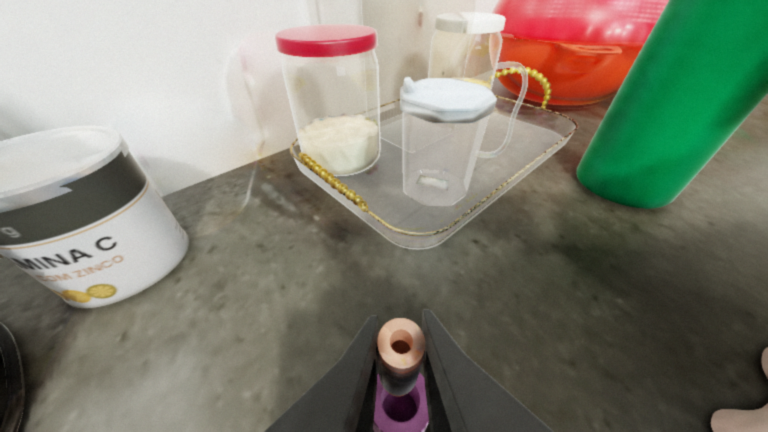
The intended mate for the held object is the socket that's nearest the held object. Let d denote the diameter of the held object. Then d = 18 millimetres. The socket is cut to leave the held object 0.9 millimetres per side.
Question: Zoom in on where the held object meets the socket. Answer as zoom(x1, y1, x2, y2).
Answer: zoom(300, 242, 490, 432)
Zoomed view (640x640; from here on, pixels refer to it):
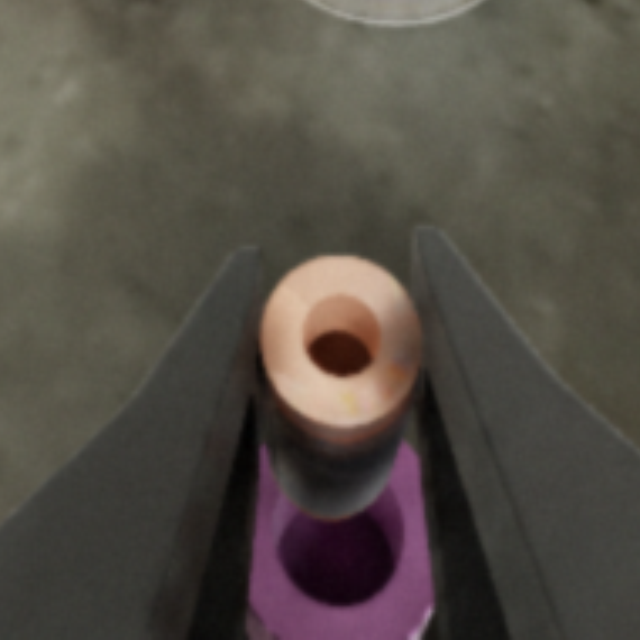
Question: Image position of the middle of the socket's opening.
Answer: [338, 526]
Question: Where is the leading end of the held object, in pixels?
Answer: [329, 455]
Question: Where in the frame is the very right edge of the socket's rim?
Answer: [404, 536]
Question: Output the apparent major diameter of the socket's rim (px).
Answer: 153
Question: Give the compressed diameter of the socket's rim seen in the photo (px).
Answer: 131
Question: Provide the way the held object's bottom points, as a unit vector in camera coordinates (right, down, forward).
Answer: [0.02, 0.66, 0.75]
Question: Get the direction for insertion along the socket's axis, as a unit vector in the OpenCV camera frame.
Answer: [0.01, 0.74, 0.67]
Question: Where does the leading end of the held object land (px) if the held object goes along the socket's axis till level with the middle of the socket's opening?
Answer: [327, 480]
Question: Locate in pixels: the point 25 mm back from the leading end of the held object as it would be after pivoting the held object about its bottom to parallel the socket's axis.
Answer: [333, 388]
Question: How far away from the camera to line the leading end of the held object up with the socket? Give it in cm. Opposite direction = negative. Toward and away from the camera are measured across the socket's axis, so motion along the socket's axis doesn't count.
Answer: -0.6
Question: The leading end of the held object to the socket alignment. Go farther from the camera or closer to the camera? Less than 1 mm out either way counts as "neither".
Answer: Closer
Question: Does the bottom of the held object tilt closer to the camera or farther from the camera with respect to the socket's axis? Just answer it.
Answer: Farther
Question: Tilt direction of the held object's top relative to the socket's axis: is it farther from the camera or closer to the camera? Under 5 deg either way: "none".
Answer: Closer
